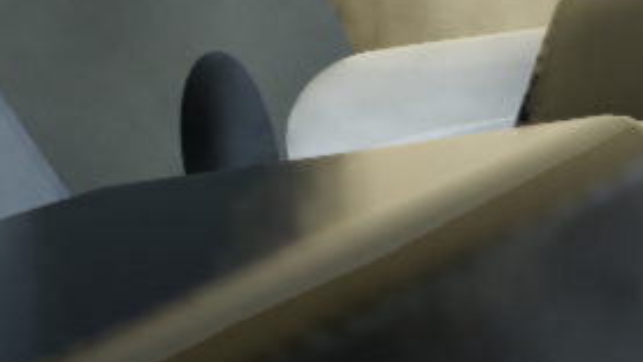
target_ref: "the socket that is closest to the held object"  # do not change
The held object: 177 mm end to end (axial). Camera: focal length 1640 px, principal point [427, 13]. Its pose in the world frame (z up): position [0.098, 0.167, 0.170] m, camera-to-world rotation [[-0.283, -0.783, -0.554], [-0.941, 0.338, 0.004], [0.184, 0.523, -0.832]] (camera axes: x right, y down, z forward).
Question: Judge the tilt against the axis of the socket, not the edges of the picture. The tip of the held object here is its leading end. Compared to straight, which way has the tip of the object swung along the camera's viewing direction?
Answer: Away from the camera

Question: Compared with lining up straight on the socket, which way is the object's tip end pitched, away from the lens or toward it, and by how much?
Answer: Away from the lens, 8°

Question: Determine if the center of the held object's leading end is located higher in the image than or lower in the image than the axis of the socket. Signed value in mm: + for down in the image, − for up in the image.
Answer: 0.2

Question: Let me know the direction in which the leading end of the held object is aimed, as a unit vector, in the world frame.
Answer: [-0.13, 0.89, -0.45]

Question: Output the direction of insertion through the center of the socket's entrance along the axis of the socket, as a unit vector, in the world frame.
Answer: [-0.05, 0.94, -0.35]

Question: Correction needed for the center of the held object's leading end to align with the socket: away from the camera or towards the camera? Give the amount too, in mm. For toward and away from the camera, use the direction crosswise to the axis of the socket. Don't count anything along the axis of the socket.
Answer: 6.5 mm away

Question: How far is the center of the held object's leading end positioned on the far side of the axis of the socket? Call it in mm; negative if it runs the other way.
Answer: -6.5

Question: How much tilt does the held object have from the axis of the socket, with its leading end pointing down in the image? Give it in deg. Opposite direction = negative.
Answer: 0

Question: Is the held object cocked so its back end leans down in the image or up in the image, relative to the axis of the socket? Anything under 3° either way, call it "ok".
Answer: ok

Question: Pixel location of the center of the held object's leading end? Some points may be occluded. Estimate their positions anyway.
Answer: [298, 149]

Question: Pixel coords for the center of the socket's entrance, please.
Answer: [233, 157]

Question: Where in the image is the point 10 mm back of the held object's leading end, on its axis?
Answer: [407, 133]

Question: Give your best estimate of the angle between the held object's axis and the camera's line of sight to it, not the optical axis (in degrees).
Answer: 58

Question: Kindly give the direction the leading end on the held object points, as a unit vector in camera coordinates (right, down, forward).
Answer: [-0.88, 0.17, 0.45]

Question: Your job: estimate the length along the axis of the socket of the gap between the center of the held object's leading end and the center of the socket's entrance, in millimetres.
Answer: 8.9

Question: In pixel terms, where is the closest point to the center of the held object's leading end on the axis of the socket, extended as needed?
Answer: [328, 142]

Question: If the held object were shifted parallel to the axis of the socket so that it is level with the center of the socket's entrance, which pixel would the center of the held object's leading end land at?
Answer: [199, 166]
